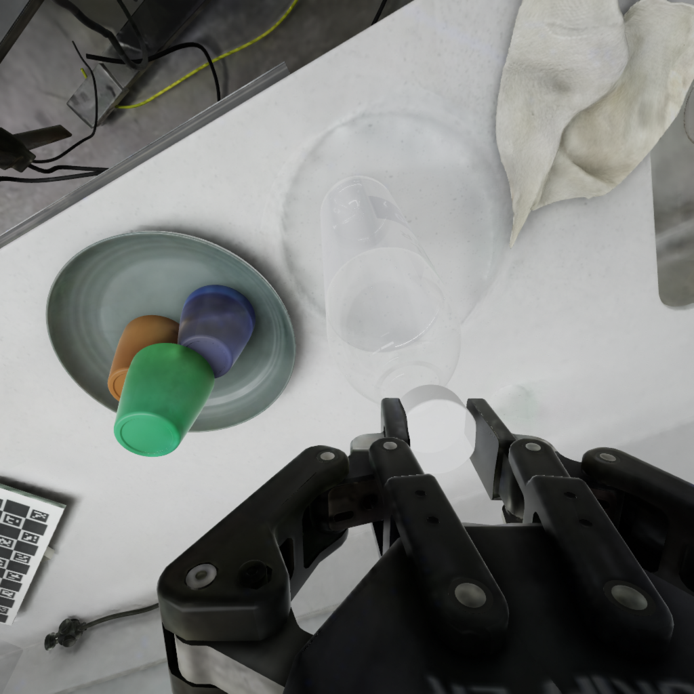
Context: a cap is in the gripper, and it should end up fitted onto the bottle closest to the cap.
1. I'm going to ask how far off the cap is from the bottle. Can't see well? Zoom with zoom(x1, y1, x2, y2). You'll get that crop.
zoom(340, 320, 510, 490)
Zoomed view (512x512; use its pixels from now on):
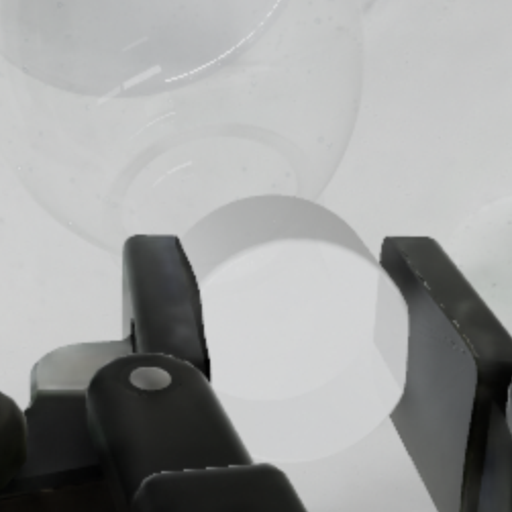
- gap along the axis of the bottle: 18.8 mm
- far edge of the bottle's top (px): (238, 296)
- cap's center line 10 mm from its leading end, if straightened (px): (286, 353)
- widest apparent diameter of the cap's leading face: 220 px
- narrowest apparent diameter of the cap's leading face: 204 px
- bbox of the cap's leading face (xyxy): [158, 194, 378, 400]
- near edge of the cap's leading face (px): (235, 200)
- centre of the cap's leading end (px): (268, 299)
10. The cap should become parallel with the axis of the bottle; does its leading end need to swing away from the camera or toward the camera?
toward
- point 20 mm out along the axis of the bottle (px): (242, 316)
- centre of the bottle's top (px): (214, 220)
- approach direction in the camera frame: [-0.07, -0.56, 0.83]
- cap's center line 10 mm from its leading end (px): (282, 328)
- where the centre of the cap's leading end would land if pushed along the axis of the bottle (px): (239, 210)
